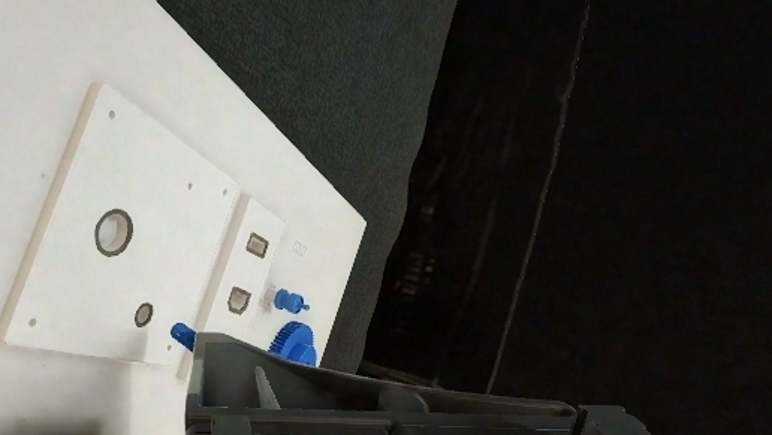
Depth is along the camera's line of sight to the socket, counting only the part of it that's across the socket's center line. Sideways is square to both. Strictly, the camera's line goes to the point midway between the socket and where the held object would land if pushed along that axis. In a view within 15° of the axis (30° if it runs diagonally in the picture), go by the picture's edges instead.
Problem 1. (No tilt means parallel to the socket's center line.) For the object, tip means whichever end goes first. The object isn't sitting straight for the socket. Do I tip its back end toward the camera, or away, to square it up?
Away
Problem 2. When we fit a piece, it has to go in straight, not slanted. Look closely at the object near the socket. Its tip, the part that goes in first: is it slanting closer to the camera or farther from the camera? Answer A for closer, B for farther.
B
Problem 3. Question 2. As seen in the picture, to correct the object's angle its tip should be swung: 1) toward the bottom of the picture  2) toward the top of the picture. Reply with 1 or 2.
1
